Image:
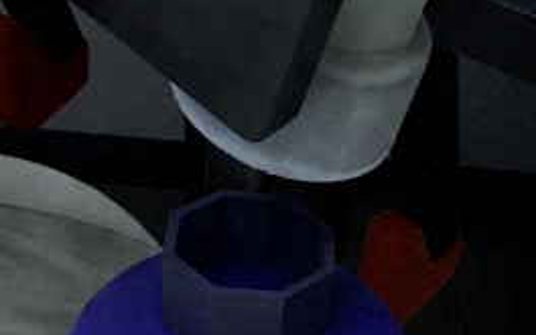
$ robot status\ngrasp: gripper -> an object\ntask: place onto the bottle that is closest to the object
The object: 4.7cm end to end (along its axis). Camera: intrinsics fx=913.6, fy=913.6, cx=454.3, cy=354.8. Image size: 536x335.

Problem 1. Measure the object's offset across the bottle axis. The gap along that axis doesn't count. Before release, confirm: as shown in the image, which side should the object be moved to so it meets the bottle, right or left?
Left
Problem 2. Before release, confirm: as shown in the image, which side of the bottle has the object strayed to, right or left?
Right
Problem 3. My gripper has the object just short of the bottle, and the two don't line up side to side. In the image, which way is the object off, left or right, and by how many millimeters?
Right, 3 mm
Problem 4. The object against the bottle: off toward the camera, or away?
away
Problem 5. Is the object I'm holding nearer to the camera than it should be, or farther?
It's farther than it should be.
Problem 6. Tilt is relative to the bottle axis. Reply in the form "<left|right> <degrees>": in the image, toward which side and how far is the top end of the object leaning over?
right 11.5
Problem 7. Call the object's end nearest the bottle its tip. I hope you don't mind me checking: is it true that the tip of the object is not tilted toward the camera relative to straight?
Yes
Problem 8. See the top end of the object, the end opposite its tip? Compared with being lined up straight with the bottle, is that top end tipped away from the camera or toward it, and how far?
Toward the camera, 7.8 degrees.
